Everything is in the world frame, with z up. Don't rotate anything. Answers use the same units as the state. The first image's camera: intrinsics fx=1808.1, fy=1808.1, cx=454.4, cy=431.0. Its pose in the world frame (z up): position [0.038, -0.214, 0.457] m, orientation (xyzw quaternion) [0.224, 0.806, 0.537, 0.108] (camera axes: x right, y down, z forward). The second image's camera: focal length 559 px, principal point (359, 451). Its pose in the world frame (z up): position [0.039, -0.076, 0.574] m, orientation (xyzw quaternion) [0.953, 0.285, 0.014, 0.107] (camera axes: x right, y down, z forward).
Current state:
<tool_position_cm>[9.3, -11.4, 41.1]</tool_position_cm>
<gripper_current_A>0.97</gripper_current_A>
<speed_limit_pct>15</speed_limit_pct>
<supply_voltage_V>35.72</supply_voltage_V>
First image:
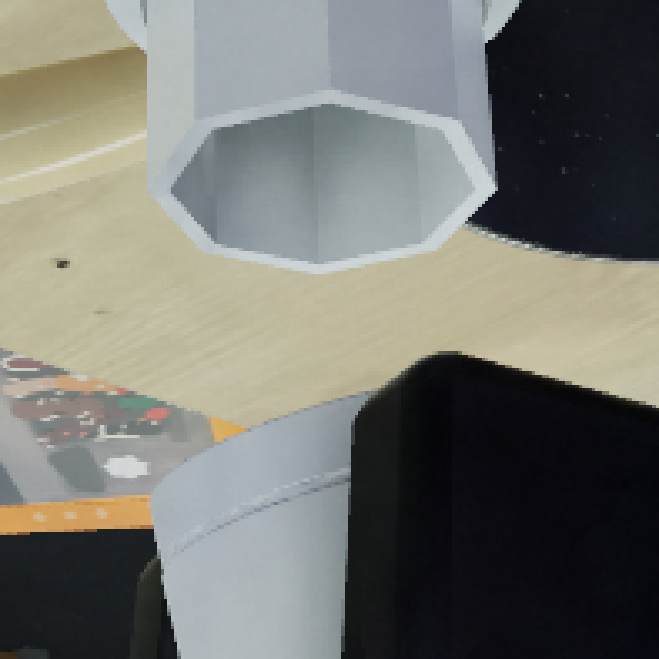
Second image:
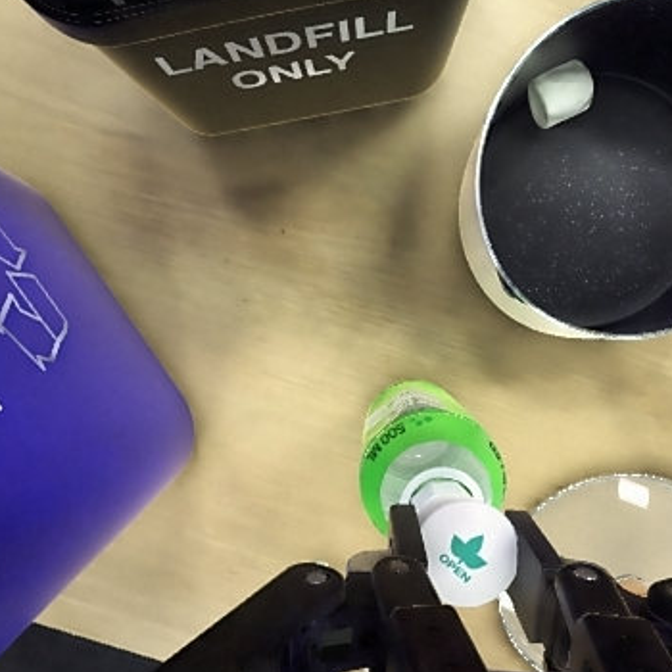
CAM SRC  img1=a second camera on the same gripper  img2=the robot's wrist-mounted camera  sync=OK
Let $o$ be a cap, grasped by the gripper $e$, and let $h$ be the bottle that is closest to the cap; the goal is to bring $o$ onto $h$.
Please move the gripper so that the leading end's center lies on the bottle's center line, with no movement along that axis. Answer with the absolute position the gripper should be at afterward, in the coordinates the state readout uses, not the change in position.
[9.5, -11.5, 41.1]

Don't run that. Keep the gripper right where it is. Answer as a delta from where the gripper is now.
[0.0, 0.0, 0.0]
